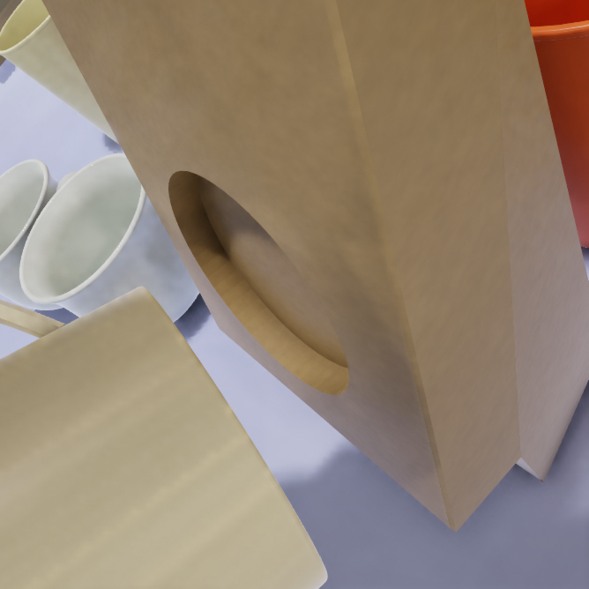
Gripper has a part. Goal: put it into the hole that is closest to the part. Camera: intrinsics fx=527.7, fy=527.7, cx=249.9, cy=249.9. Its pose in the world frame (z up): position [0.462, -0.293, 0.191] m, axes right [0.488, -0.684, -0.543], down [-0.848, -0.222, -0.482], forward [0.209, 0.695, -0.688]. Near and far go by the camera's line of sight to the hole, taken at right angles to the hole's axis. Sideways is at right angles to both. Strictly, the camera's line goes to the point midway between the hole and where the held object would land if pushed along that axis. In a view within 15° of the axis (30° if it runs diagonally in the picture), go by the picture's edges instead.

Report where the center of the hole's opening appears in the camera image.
[250, 287]
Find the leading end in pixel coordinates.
[226, 422]
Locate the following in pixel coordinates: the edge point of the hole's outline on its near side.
[279, 246]
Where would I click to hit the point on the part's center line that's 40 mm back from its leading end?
[52, 545]
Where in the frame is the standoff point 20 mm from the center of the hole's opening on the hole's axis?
[189, 334]
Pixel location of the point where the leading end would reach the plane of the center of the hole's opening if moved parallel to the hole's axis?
[320, 340]
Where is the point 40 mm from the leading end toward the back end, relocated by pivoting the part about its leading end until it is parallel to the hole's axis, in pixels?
[61, 565]
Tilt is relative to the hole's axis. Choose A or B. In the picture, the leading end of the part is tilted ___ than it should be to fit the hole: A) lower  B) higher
A
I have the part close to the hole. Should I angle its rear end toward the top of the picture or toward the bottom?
Bottom
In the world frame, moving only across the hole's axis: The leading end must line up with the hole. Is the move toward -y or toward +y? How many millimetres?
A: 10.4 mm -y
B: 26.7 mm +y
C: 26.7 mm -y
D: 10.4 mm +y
B
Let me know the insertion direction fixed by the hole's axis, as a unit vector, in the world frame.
[0.92, -0.18, -0.35]
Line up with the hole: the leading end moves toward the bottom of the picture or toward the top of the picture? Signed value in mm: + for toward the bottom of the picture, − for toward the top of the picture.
-20.9
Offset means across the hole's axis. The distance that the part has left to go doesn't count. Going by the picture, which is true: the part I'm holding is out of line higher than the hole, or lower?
lower
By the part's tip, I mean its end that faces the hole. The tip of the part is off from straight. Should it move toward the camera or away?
away
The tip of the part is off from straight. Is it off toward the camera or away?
toward
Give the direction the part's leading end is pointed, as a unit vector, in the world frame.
[0.89, -0.27, -0.38]
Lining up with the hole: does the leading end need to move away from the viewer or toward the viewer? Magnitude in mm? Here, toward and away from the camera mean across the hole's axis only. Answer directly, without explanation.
away, 17.5 mm
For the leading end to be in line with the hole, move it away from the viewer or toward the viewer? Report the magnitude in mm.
away, 17.5 mm
